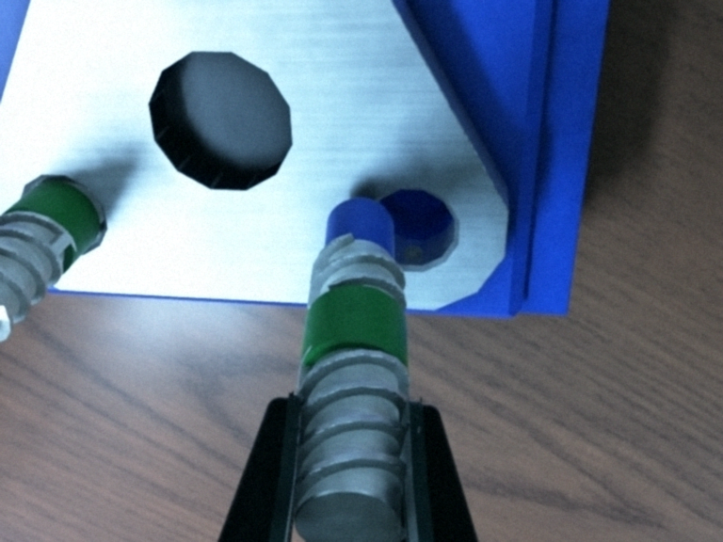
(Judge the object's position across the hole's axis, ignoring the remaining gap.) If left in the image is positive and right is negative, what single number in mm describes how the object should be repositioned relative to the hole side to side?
-12 mm
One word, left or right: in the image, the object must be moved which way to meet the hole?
right
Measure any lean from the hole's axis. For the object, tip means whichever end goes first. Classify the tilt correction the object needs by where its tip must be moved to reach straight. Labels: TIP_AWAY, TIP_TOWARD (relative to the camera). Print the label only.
TIP_AWAY
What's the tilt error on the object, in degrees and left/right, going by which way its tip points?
7° left
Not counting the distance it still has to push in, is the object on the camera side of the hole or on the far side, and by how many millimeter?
On the camera side, 2 mm.
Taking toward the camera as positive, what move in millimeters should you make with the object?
-2 mm
